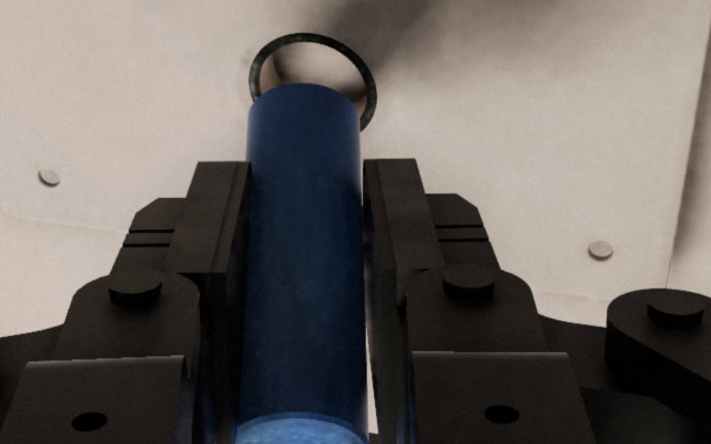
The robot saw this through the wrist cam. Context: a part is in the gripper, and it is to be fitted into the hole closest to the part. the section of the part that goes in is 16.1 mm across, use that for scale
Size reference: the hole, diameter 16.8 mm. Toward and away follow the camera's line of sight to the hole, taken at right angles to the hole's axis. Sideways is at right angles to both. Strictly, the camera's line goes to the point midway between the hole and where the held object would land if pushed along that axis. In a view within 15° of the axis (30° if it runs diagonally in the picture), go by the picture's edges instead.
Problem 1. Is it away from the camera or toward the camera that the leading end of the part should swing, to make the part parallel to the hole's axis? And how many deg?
Away, 11°
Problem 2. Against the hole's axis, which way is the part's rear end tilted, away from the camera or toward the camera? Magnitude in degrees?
Away, 11°
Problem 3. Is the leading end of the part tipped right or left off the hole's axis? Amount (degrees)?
Left, 17°
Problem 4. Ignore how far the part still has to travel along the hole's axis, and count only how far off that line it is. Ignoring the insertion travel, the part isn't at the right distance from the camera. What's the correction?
Move it farther from the camera.
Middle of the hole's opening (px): (312, 90)
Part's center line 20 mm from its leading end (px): (302, 234)
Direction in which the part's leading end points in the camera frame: [-0.01, -0.72, 0.69]
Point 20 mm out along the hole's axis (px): (277, 167)
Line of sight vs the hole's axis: 35°
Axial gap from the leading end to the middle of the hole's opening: 9.8 mm
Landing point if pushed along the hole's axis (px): (319, 81)
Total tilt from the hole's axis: 20°
